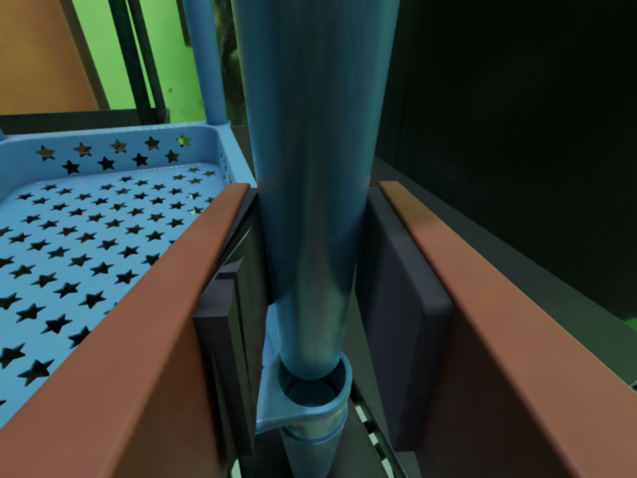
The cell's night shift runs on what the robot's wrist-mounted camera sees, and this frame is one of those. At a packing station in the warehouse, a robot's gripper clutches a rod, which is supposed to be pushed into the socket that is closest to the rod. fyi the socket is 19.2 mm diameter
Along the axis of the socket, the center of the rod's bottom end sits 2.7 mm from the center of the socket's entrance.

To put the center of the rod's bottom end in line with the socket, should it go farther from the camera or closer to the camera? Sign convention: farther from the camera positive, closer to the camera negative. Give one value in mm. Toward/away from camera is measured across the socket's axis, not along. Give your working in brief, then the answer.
Lower end at (310, 352), socket at (312, 371)
Gap along the axis ≈ 2.7 mm
Pushed straight in, it lands at (310, 357)
Its miss has a component of 14.6 px farther from the camera
Scale that way ≈ 3.11 px/mm
Offset = 14.6 / 3.11 = 4.7 mm
Answer: -4.7
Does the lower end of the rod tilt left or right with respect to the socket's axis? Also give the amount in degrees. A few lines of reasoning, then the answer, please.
Lower end at (310, 352)
50 mm back along its center line: (312, 216)
If it were straight, that would be at (312, 205)
The difference has a component of 0.1 px right
At about 5.1 px/mm, that's 0.1 / 5.1 = 0.0 mm
Its top leans asin(0.0 / 50) = 0° that way
Answer: 0°
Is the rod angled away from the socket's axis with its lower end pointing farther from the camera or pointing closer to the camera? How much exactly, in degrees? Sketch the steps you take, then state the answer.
Lower end at (310, 352)
50 mm back along its center line: (312, 216)
If it were straight, that would be at (312, 205)
The difference has a component of 10.3 px closer to the camera
At about 2.65 px/mm, that's 10.3 / 2.65 = 3.9 mm
Its top leans asin(3.9 / 50) = 4° that way, so its lower end points farther from the camera
Answer: 4° farther
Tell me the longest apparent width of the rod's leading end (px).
59
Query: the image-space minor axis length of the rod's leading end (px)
55
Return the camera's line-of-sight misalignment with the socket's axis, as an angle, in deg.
31
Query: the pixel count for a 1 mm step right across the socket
3.5
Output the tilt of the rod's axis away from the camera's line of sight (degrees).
29
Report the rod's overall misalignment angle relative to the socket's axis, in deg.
4
